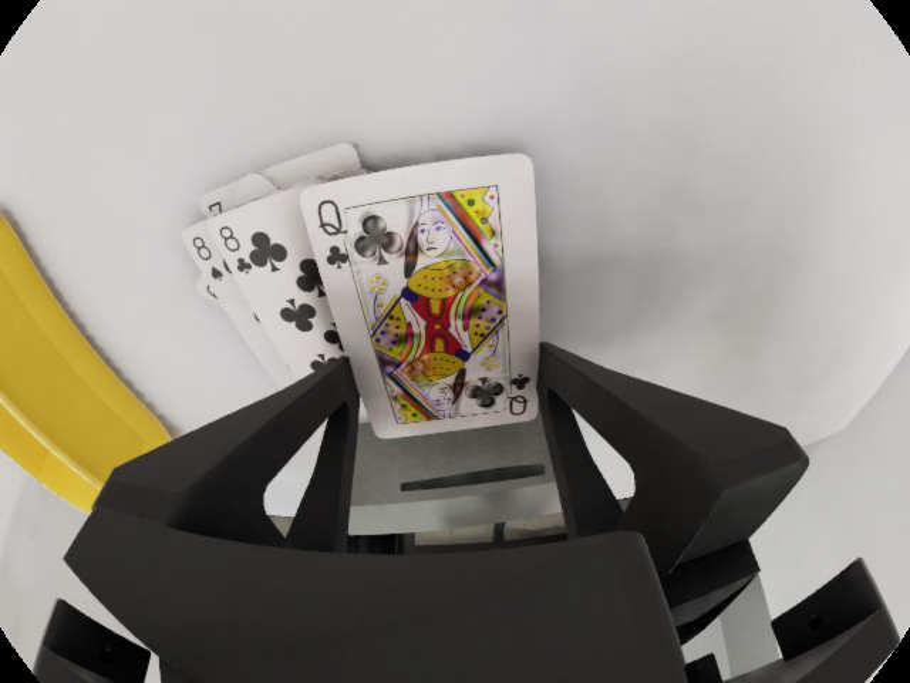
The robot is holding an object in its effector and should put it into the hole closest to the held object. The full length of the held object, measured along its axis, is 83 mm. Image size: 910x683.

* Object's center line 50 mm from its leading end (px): (432, 297)

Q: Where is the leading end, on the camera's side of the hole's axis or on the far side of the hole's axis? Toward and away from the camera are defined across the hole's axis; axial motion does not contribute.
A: Far side
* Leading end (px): (456, 430)

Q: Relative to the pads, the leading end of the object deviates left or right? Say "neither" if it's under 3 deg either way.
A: Right

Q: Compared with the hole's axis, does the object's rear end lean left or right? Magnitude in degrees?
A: Right, 4.1 deg

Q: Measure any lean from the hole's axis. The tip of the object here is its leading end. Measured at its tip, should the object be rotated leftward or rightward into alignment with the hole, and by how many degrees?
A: Rightward, 4.1°
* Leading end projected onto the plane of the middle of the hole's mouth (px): (470, 473)
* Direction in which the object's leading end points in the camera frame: [0.13, 0.82, 0.56]
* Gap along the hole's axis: 34.2 mm

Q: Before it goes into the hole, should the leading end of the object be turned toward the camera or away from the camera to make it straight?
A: away

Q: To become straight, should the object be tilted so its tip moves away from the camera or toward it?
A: It should be tilted so its tip moves away from the camera.
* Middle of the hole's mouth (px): (472, 478)
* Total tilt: 9.6 deg
